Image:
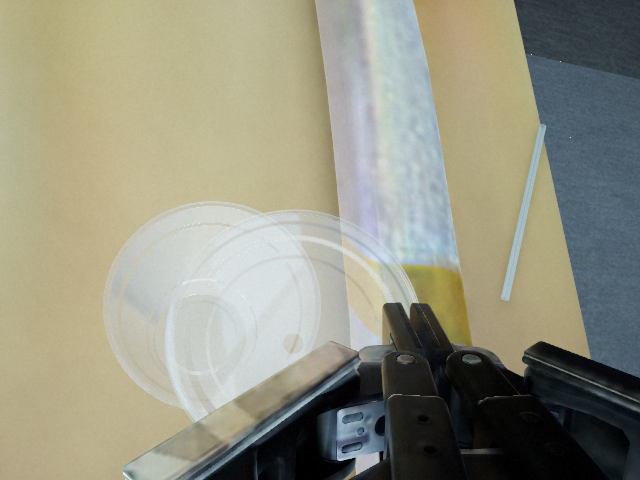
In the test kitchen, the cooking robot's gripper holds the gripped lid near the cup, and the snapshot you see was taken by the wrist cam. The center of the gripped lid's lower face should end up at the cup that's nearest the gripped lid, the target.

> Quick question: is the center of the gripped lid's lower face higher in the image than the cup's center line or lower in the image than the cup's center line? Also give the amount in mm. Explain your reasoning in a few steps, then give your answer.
Bottom at (294, 338), cup at (219, 298)
Gap along the axis ≈ 29.4 mm
Pushed straight on, it lands at (277, 348)
Its miss has a component of 46.7 px toward the bottom of the picture
Scale that way ≈ 2.35 px/mm
Offset = 46.7 / 2.35 = 19.9 mm
Answer: lower, 19.9 mm
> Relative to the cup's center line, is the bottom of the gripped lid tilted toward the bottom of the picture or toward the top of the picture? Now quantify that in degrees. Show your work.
Bottom at (294, 338)
10 mm back along its center line: (292, 345)
If it were straight, that would be at (301, 334)
The difference has a component of 10.6 px toward the bottom of the picture
At about 2.88 px/mm, that's 10.6 / 2.88 = 3.7 mm
Its rear end leans asin(3.7 / 10) = 22° that way, so its bottom points toward the top of the picture
Answer: up, 22°
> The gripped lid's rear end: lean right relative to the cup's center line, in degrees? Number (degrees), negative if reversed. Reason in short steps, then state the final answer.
Bottom at (294, 338)
10 mm back along its center line: (292, 345)
If it were straight, that would be at (301, 334)
The difference has a component of 7.7 px left
At about 2.77 px/mm, that's 7.7 / 2.77 = 2.8 mm
Its rear end leans asin(2.8 / 10) = 16° that way, so its bottom points right
Answer: -16
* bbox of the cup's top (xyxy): [102, 200, 321, 412]
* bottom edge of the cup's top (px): (210, 412)
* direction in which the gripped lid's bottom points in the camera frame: [0.00, -0.02, 1.00]
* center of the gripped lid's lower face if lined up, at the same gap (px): (227, 281)
